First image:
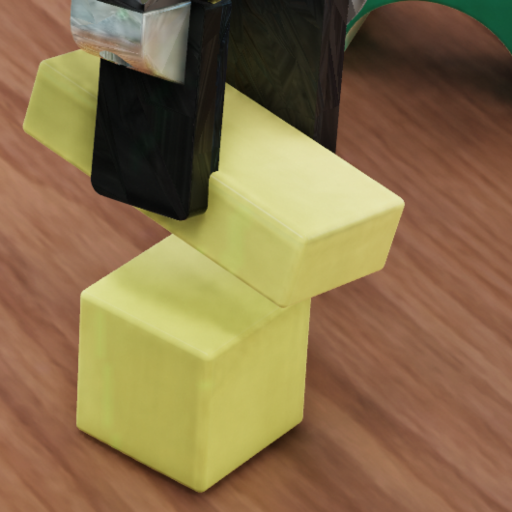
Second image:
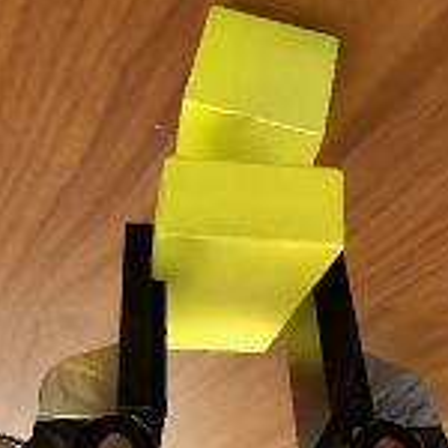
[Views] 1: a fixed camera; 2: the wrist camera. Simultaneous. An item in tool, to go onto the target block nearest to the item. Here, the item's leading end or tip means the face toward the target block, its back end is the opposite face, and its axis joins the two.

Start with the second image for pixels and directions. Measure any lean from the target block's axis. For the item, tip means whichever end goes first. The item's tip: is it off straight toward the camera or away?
Toward, by 8°.

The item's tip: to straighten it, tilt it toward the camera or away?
Away, by 8°.

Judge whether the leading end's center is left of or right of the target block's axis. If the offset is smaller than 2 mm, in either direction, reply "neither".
neither

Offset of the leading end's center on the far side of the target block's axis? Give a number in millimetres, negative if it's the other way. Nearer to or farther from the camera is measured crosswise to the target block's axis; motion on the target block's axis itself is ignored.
-0.1

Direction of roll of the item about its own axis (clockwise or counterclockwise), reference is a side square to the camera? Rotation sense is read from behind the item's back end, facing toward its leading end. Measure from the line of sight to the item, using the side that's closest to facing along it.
Clockwise

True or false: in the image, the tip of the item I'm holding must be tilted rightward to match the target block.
True

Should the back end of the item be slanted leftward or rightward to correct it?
It should be slanted leftward.

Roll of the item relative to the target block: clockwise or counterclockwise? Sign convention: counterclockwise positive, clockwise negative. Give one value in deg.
-1
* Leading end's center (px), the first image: (200, 201)
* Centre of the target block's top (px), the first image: (196, 287)
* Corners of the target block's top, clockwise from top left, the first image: (76, 289), (185, 219), (315, 286), (208, 359)
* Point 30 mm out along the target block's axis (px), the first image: (203, 142)
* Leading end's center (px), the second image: (226, 236)
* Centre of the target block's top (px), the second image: (241, 165)
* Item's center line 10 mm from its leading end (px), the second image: (226, 284)
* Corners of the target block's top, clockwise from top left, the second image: (181, 101), (327, 138), (292, 220), (168, 189)
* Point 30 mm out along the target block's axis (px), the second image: (212, 289)
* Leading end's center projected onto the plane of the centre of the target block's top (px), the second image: (242, 165)
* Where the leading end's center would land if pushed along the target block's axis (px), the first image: (196, 286)
